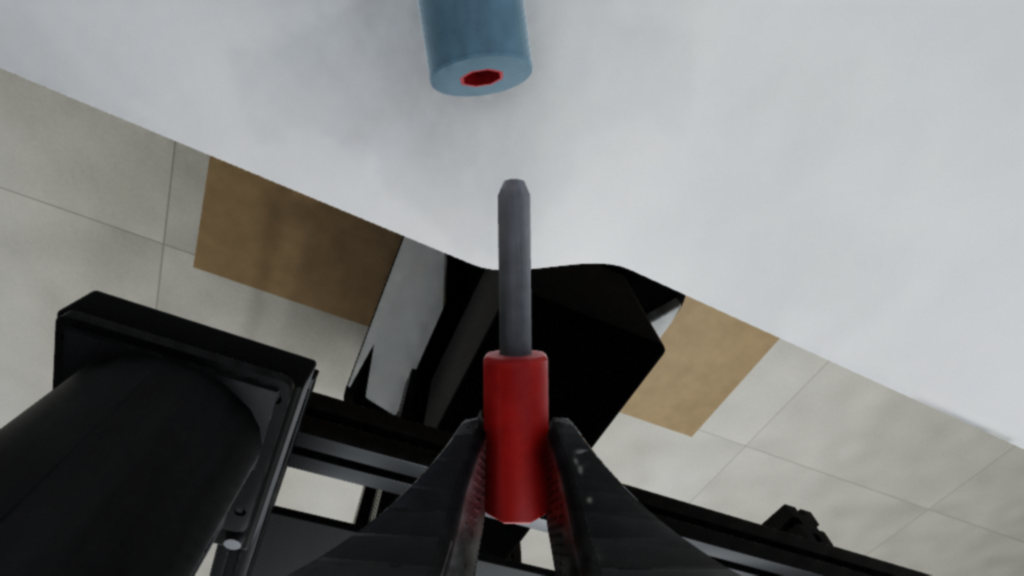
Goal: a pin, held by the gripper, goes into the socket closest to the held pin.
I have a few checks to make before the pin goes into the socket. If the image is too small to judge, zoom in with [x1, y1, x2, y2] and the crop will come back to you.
[360, 0, 660, 300]
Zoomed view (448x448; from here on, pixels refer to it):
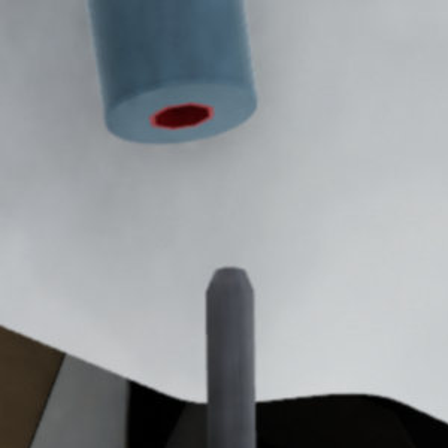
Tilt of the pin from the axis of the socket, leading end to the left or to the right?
Right
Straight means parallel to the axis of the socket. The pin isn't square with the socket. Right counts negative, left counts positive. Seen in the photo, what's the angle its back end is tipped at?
8°
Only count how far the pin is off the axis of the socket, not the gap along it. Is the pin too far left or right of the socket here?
right
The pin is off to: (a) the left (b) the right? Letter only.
b
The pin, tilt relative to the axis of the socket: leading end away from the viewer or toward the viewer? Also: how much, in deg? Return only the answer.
4° away
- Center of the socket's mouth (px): (181, 116)
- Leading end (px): (230, 269)
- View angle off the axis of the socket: 70°
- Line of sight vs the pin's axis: 78°
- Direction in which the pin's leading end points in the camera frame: [-0.01, -1.00, -0.03]
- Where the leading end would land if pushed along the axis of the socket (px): (207, 113)
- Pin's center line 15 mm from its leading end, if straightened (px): (242, 359)
